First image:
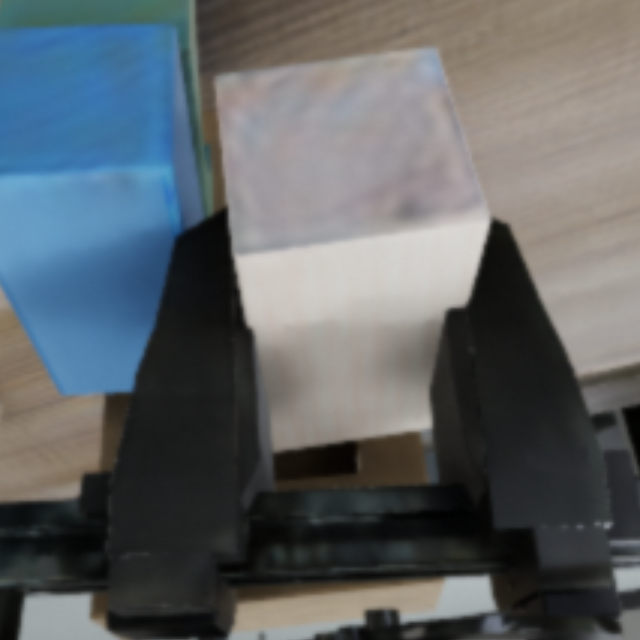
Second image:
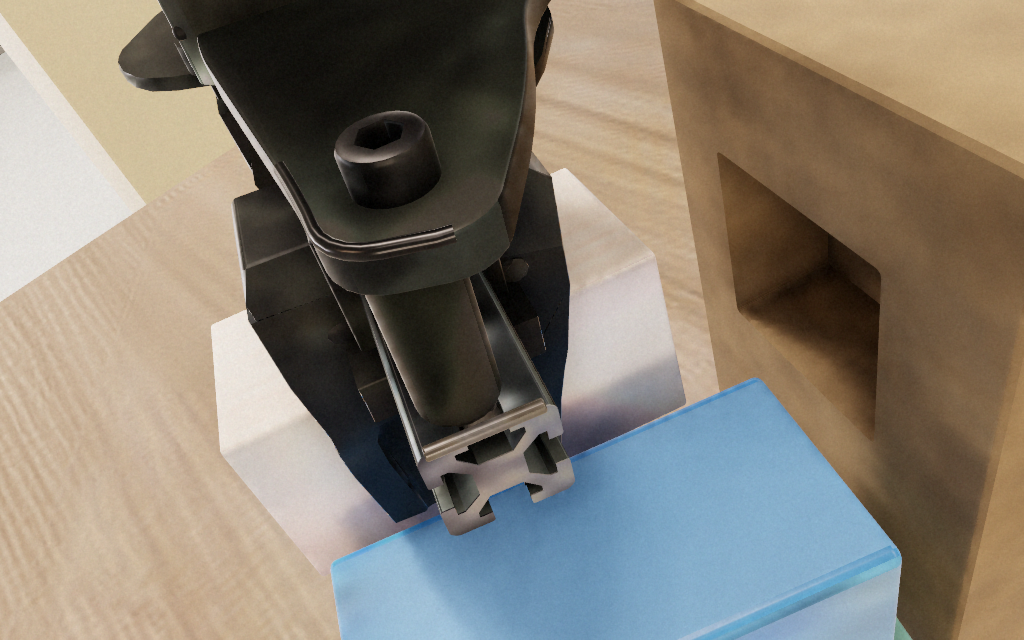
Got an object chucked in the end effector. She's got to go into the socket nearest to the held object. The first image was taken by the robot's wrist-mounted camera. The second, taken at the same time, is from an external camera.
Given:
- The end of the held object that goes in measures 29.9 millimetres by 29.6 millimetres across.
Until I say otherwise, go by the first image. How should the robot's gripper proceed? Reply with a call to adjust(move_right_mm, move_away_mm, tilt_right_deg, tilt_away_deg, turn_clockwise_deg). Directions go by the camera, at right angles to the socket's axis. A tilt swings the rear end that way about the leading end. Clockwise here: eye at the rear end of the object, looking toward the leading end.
adjust(-14.7, 4.1, 0, 1, 3)

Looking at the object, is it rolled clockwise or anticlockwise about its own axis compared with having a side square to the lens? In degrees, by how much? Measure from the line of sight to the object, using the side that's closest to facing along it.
anticlockwise, 6°

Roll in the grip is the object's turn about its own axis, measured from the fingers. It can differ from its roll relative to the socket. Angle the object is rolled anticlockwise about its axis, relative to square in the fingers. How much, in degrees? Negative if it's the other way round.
6

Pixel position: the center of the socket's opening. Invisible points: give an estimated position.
x=270, y=404

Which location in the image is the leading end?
x=341, y=367

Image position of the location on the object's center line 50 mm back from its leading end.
x=331, y=196

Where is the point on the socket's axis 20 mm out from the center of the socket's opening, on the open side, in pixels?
x=259, y=358

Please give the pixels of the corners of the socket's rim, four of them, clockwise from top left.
x=189, y=342, x=343, y=326, x=361, y=472, x=189, y=491

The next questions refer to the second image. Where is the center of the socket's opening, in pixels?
x=794, y=295

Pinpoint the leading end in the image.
x=625, y=283

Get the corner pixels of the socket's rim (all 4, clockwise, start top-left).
x=716, y=150, x=881, y=271, x=873, y=444, x=737, y=311

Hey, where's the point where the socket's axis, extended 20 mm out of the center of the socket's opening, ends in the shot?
x=673, y=358

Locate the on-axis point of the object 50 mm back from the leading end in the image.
x=326, y=427

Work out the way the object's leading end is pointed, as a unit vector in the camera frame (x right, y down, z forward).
[0.90, -0.43, 0.10]

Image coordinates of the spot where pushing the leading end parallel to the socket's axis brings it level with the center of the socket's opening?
x=733, y=228

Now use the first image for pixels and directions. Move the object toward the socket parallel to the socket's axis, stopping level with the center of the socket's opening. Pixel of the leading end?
x=343, y=410

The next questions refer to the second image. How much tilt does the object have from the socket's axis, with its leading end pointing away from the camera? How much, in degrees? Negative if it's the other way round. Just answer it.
1
